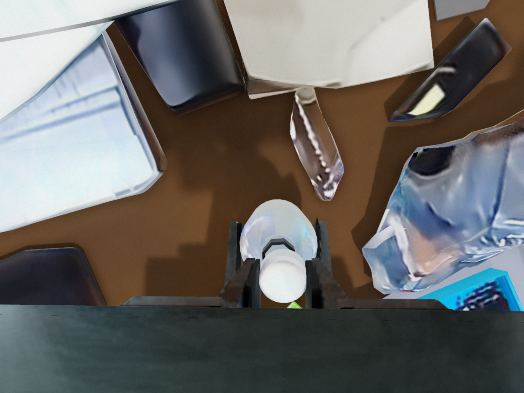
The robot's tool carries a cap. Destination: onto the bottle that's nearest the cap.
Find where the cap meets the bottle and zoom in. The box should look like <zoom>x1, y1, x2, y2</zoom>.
<zoom>240, 210, 350, 320</zoom>
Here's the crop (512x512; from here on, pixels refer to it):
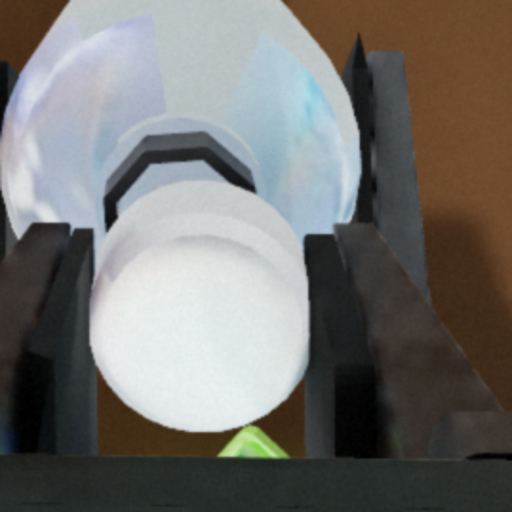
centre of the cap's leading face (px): (201, 283)
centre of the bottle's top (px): (181, 223)
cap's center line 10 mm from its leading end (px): (201, 320)
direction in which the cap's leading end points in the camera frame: [0.06, -0.13, 0.99]
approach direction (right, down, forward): [0.05, -0.05, 1.00]
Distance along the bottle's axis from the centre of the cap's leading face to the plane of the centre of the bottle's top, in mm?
Hard to tell when looking along the axis: roughly 0 to 16 mm. A side view would settle it.
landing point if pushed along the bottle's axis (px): (200, 276)
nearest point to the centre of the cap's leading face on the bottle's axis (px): (181, 229)
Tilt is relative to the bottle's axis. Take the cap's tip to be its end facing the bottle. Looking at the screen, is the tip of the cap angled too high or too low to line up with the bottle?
Too high
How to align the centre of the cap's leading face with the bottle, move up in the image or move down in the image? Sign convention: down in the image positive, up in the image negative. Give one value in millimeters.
-5.6
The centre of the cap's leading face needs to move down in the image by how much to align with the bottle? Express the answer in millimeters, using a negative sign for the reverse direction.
-5.6
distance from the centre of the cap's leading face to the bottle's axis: 5.9 mm
